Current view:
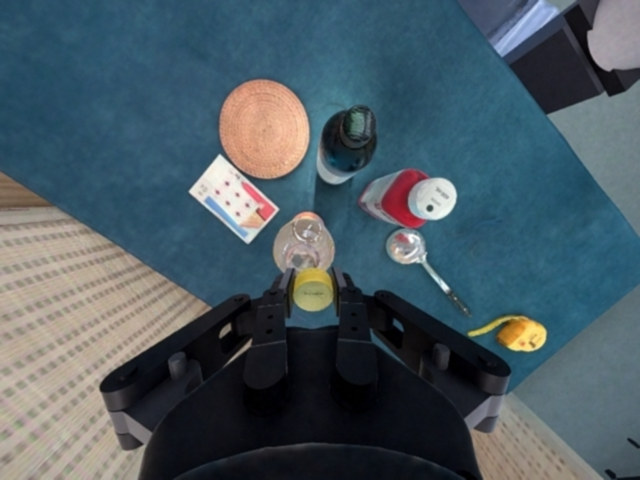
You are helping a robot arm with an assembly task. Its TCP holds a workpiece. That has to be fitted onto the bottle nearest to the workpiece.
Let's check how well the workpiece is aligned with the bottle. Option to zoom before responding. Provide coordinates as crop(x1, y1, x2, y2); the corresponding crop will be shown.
crop(260, 230, 360, 330)
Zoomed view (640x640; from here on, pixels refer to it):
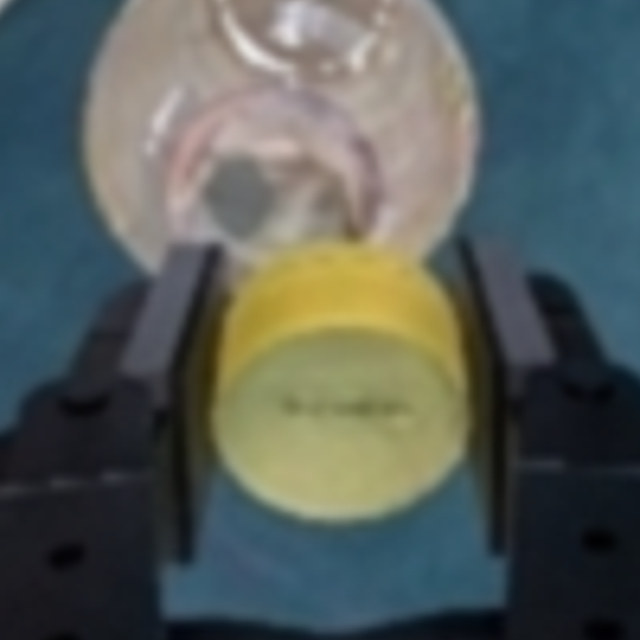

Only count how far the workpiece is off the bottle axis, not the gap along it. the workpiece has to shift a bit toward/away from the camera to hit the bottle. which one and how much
toward, 12 mm

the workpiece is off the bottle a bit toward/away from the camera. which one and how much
away, 12 mm

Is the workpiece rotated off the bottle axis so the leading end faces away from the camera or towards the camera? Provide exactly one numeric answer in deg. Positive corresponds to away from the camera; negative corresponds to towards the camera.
-13

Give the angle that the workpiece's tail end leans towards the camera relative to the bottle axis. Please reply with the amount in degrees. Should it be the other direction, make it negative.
-13
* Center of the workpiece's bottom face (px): [341, 337]
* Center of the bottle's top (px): [266, 228]
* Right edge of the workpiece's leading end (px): [456, 342]
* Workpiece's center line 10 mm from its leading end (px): [341, 388]
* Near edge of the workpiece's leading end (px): [350, 239]
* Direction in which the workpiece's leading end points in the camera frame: [-0.04, -0.43, 0.90]
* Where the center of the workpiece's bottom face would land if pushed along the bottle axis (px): [341, 320]
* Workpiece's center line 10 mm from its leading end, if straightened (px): [341, 372]
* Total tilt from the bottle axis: 13 degrees
